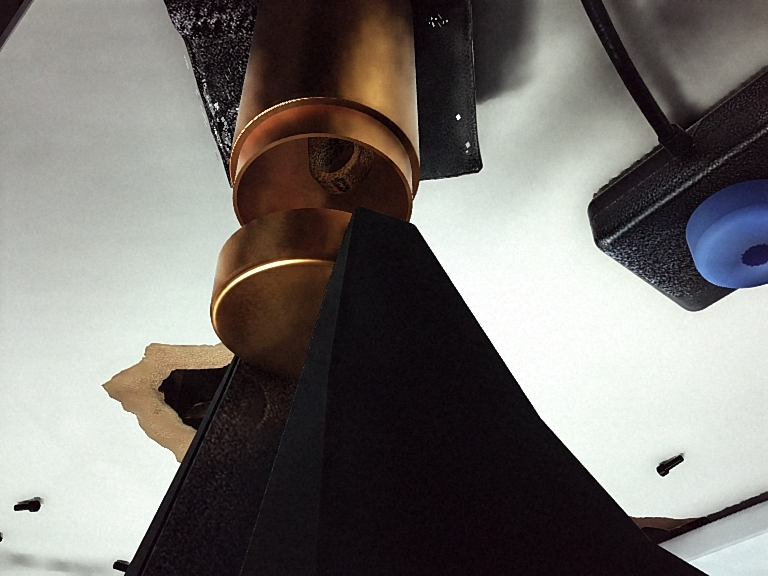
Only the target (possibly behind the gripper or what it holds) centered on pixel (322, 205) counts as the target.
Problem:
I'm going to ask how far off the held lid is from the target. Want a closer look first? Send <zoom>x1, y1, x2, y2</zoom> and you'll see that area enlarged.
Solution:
<zoom>150, 60, 540, 450</zoom>
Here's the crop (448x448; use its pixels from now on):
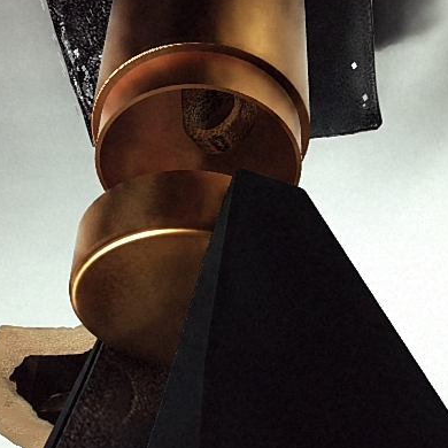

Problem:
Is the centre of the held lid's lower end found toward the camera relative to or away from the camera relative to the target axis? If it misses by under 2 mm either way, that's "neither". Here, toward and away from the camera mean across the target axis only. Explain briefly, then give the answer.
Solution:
Leading end at (192, 248), target at (198, 167)
Gap along the axis ≈ 10.2 mm
Pushed straight on, it lands at (196, 199)
Its miss has a component of 32.3 px away from the camera
Scale that way ≈ 4.89 px/mm
Offset = 32.3 / 4.89 = 6.6 mm
So: Away

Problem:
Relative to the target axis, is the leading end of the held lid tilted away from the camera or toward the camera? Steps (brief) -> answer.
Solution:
If it were straight, the held lid would be seen about 47° from end-on
It's seen about 51° from end-on
Its tail end leans 51 - 47 = 4° away from the camera, so its leading end points toward the camera
So: Toward
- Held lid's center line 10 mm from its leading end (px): (189, 304)
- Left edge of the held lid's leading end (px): (76, 241)
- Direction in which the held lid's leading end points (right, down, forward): [0.00, -0.78, 0.62]
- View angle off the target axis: 42 deg
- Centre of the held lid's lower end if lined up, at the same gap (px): (195, 216)
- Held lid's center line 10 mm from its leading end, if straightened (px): (189, 301)
